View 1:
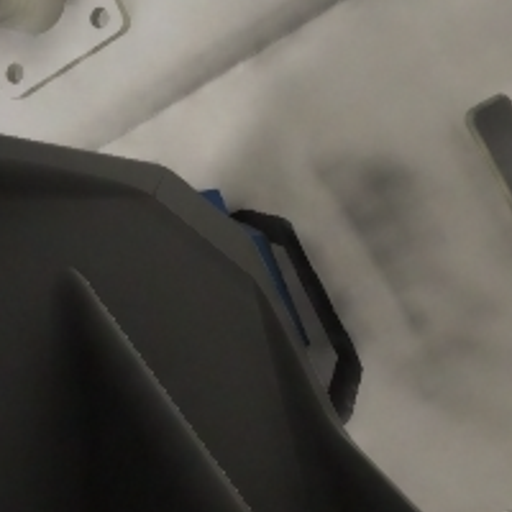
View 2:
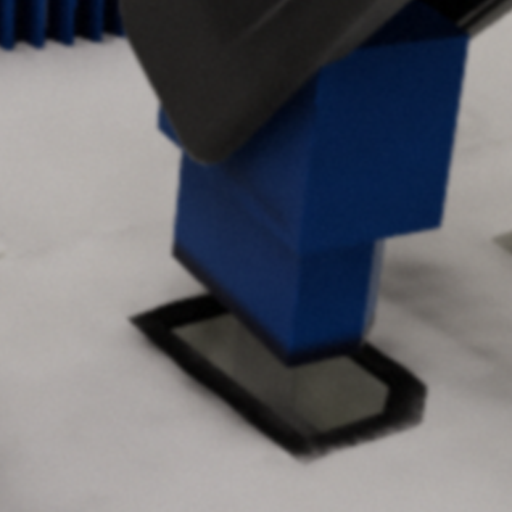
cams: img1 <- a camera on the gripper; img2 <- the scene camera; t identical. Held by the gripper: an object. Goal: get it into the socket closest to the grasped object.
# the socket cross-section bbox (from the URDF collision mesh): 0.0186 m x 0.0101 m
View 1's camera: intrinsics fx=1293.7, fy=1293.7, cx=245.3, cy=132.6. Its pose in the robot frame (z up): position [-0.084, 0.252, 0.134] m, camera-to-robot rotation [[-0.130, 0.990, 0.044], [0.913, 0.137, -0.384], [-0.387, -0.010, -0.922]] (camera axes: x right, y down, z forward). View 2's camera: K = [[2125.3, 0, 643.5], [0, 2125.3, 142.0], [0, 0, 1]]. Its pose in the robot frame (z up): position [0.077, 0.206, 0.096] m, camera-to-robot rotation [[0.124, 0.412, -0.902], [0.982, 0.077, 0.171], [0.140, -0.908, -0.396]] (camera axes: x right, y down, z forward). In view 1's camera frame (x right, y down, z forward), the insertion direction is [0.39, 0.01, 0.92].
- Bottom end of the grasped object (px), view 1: (247, 305)
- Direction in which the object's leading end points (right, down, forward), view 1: [0.36, -0.01, 0.93]
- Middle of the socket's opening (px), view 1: (268, 323)
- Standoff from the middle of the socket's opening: 4.1 mm
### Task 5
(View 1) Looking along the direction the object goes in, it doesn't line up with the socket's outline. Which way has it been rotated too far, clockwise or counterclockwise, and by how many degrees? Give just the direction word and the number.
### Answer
clockwise 5
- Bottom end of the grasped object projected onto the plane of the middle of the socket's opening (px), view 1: (263, 300)
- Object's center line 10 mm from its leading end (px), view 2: (296, 177)
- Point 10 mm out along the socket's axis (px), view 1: (227, 336)
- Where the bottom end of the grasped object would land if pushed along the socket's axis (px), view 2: (277, 346)
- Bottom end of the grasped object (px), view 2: (281, 298)
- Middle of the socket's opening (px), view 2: (288, 361)
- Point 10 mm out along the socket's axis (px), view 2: (298, 240)
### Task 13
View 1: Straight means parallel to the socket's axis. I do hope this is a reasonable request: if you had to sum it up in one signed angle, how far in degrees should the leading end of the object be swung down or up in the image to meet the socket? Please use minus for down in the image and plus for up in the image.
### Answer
-2°
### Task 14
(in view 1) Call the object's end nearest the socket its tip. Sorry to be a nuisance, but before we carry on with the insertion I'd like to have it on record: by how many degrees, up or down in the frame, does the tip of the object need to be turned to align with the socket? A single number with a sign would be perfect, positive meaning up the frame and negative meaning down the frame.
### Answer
-2°
